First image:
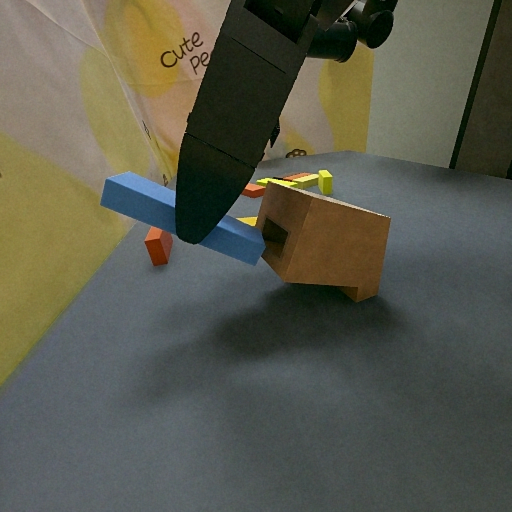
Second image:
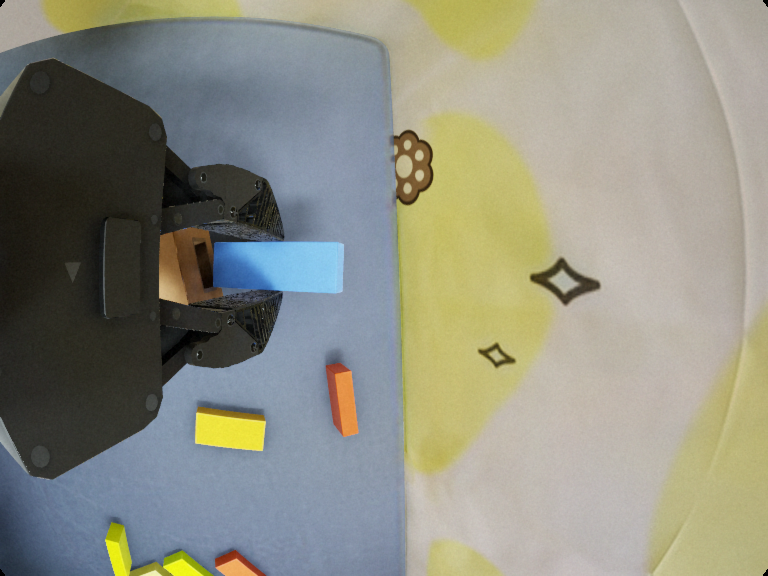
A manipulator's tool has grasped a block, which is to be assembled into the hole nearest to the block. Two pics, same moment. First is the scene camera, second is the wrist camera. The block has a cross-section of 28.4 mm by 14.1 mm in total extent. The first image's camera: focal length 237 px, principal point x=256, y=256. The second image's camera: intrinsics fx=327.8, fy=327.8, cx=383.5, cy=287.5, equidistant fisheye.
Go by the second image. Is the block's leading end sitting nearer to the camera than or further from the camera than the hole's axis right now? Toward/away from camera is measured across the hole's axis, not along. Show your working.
The second image: leading end at x=219, y=264, hole at x=204, y=264
The first image: leading end at x=258, y=246, hole at x=272, y=236
Let g be the gap along the axis, d the offset away from the second image's camera, and s the offset downward in the second image
s ≈ 3.0 mm
In the second image it looks 9.6 mm out along the axis: 0.88 g + 0.48 d = 9.6
In the first image it looks 7.8 mm across the axis (down is positive): 0.98 d - 0.2 s = 7.8
Solving: g = 6.2 mm, d = 8.6 mm
So: Further
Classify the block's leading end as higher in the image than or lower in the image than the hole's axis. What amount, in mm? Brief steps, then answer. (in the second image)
Leading end at x=219, y=264, hole at x=204, y=264
Gap along the axis ≈ 6.3 mm
Pushed straight in, it lands at x=211, y=267
Its miss has a component of 4.7 px toward the bottom of the picture
Scale that way ≈ 1.54 px/mm
Offset = 4.7 / 1.54 = 3.1 mm
So: Lower, 3.1 mm
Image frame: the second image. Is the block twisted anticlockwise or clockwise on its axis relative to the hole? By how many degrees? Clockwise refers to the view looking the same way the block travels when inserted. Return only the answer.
Clockwise, 5 degrees
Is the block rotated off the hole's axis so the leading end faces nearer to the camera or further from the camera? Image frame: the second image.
Further
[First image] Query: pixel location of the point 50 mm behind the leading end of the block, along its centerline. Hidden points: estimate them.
x=178, y=213
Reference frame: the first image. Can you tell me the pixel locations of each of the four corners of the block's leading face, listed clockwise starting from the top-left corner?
x=260, y=229, x=266, y=246, x=255, y=267, x=251, y=247
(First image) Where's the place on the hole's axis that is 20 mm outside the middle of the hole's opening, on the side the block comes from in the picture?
x=242, y=231
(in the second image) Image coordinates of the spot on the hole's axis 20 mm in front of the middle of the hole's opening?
x=231, y=256
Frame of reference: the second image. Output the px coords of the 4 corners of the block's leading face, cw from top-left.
x=213, y=242, x=226, y=243, x=224, y=286, x=212, y=287
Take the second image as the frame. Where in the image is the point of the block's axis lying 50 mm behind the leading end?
x=286, y=266
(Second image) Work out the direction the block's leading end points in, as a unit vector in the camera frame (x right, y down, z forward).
[-0.99, -0.04, 0.13]
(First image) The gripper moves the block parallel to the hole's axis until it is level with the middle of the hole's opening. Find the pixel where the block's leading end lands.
x=266, y=248
